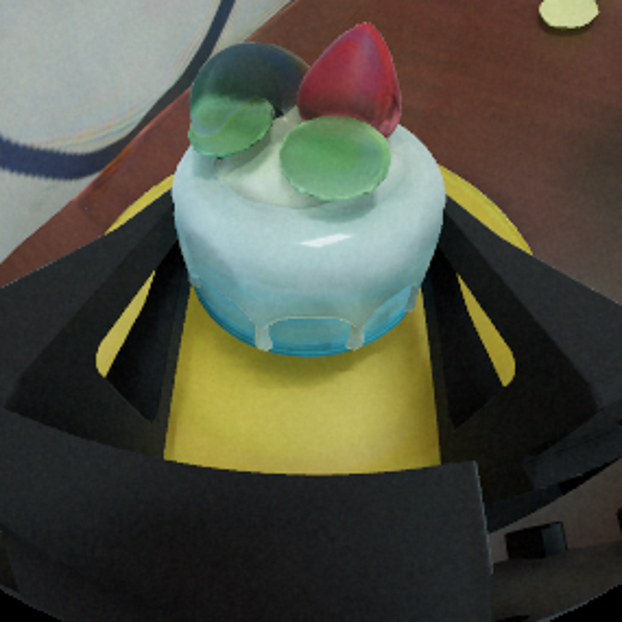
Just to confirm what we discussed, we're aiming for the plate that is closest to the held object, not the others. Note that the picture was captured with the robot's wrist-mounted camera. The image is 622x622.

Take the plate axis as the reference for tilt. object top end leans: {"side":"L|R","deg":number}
{"side":"R","deg":6.6}

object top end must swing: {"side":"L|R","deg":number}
{"side":"L","deg":6.6}

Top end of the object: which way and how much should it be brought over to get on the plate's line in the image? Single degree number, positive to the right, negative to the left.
-6.6°

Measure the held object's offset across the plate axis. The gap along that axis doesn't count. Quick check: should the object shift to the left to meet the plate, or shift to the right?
It should shift to the left.

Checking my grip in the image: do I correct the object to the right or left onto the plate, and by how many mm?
Left, 5.0 mm

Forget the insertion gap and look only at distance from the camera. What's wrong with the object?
Too far from the camera.

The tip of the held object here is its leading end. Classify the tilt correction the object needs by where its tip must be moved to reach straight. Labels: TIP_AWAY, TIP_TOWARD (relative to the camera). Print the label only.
TIP_AWAY

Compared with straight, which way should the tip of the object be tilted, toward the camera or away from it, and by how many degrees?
Away from the camera, 11.7°

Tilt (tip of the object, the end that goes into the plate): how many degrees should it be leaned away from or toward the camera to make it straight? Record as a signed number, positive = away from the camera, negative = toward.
11.7°
